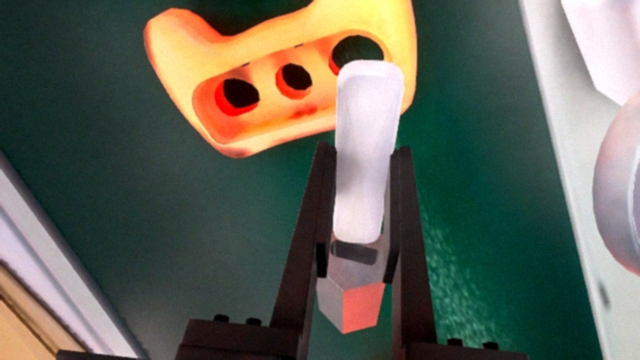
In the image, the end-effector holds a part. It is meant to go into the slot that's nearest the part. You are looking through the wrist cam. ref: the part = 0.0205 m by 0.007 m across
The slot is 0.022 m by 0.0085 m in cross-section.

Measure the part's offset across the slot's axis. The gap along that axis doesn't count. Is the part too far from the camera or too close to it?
Too far from the camera, by 2.6 mm.
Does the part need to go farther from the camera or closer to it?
Closer to the camera, by 2.6 mm.
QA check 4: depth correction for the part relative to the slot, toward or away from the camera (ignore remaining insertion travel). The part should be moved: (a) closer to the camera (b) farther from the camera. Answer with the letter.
a
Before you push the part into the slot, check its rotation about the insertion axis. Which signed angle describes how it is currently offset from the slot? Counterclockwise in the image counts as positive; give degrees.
+11°
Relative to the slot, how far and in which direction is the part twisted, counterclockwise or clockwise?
It's twisted 11° counterclockwise.
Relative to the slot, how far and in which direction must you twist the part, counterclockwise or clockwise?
Twist it 11° clockwise.
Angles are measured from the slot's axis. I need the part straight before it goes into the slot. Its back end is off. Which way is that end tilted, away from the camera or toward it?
Away from the camera.
